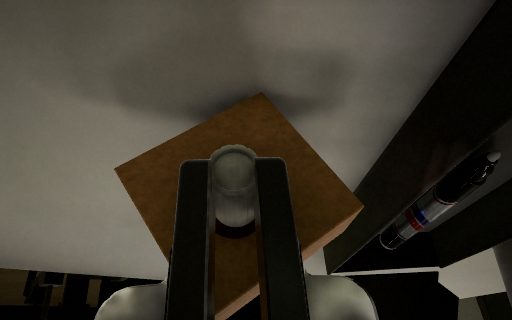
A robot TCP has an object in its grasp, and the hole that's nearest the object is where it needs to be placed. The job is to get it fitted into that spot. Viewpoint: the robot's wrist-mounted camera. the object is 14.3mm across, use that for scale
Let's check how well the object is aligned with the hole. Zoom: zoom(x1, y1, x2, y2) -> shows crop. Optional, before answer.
zoom(140, 90, 310, 260)
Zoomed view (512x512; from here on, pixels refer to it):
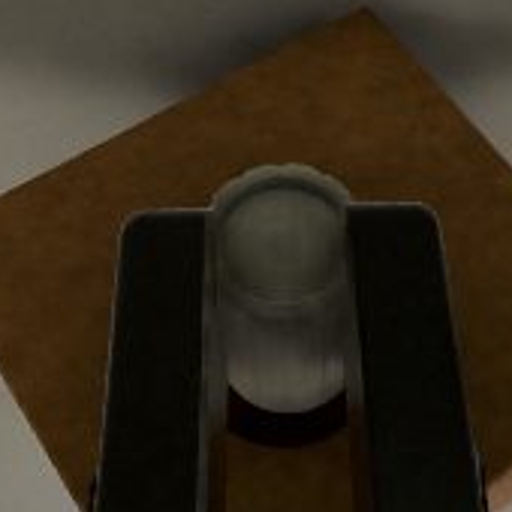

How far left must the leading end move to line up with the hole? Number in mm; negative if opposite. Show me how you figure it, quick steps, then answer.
Leading end at [288, 343], hole at [284, 355]
Gap along the axis ≈ 2.6 mm
Pushed straight in, it lands at [288, 353]
Its miss has a component of 4.6 px right
Scale that way ≈ 9.74 px/mm
Offset = 4.6 / 9.74 = 0.5 mm
Answer: 0.5

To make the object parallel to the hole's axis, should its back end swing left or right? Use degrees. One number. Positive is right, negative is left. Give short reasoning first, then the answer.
Leading end at [288, 343]
20 mm back along its center line: [285, 274]
If it were straight, that would be at [288, 252]
The difference has a component of 3.6 px left
At about 11.9 px/mm, that's 3.6 / 11.9 = 0.3 mm
Its back end leans asin(0.3 / 20) = 1° that way, so its leading end points right
Answer: 1

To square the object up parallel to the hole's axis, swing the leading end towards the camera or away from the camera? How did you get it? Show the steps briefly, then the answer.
If it were straight, the object would be seen about 23° from end-on
It's seen about 17° from end-on
Its back end leans 23 - 17 = 6° towards the camera, so its leading end points away from the camera
Answer: Towards
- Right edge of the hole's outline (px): [378, 353]
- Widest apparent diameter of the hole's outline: 189 px
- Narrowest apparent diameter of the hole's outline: 176 px
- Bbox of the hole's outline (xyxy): [189, 270, 378, 447]
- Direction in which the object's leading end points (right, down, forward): [-0.04, 0.40, 0.91]
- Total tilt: 6°
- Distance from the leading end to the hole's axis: 0.5 mm
